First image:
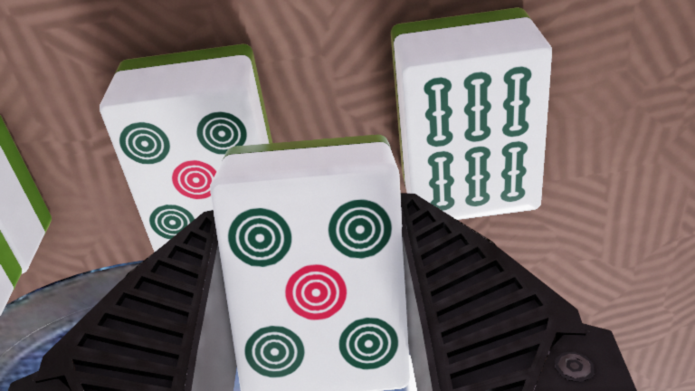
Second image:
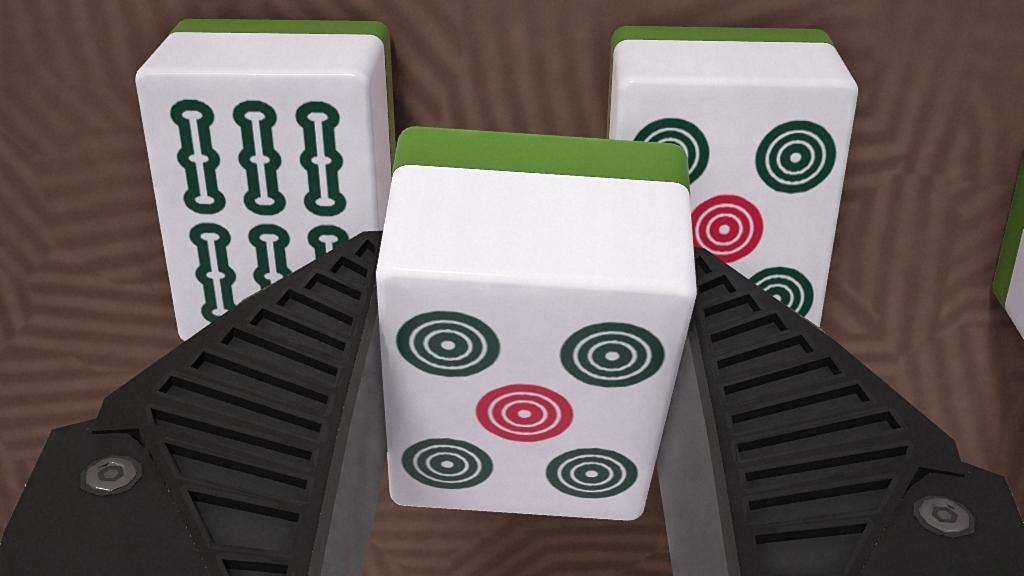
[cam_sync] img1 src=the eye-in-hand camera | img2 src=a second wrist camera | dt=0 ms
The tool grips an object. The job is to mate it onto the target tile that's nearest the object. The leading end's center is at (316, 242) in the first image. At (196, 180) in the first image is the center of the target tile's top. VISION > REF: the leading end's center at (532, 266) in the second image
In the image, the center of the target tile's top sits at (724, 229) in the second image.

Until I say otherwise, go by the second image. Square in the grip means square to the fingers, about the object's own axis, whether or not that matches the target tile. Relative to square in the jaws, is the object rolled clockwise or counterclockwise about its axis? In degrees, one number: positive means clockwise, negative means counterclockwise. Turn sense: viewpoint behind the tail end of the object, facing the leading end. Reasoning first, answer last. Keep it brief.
Across its leading end, its midline runs from (403, 258) to (661, 275)
Square in the fingers, that would run from (403, 258) to (661, 274)
So it's rolled about 1° clockwise
Answer: 1

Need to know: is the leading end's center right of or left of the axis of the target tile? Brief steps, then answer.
Leading end at (532, 266), target tile at (724, 229)
Gap along the axis ≈ 23.5 mm
Pushed straight on, it lands at (535, 192)
Its miss has a component of 183.1 px left
Scale that way ≈ 6.43 px/mm
Offset = 183.1 / 6.43 = 28.5 mm
Answer: left

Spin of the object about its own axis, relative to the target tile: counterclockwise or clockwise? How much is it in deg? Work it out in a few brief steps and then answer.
Across its leading end, its midline runs from (403, 258) to (661, 275)
Matched to the target tile, that would run from (403, 262) to (662, 270)
So it's rolled about 3° clockwise
Answer: 3 degrees clockwise

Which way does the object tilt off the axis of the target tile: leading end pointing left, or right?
right

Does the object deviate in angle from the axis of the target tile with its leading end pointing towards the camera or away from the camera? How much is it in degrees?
17 degrees towards

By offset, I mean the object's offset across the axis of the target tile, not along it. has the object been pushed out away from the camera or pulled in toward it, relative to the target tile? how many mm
pulled in toward the camera, 10.3 mm

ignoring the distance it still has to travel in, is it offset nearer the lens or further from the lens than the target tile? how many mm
nearer the lens, 10.3 mm
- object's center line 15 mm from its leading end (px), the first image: (316, 270)
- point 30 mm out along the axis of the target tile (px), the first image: (179, 258)
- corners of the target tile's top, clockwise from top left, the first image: (94, 104), (245, 84), (282, 244), (155, 260)
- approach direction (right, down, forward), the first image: [-0.06, -0.59, 0.80]
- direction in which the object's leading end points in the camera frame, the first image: [-0.04, -0.33, 0.94]
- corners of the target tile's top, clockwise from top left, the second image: (618, 76), (863, 81), (816, 362), (603, 357)
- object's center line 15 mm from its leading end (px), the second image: (528, 351)
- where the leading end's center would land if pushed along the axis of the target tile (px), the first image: (314, 183)
